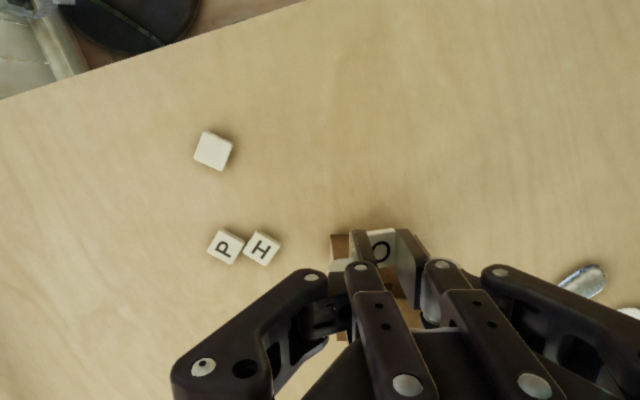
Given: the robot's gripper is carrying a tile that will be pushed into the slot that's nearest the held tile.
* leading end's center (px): (377,266)
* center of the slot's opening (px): (373,286)
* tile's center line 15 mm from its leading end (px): (378,238)
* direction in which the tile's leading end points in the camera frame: [0.01, 0.95, 0.30]
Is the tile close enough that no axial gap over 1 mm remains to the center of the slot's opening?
no
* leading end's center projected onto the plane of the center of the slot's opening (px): (376,282)
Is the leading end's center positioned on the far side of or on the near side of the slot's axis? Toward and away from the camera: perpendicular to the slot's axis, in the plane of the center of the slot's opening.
far side
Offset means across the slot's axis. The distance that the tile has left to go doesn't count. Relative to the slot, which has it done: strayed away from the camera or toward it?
away
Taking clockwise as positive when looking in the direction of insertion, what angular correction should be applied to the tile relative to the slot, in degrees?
18°
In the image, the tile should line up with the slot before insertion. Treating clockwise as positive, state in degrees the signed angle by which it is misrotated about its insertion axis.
-18°
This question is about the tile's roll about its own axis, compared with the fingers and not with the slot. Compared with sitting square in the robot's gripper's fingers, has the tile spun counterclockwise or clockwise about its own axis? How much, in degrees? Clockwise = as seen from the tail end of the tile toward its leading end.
counterclockwise, 17 degrees
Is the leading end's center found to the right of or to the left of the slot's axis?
right
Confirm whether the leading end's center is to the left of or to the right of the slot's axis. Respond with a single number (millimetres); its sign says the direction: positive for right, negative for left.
1.3
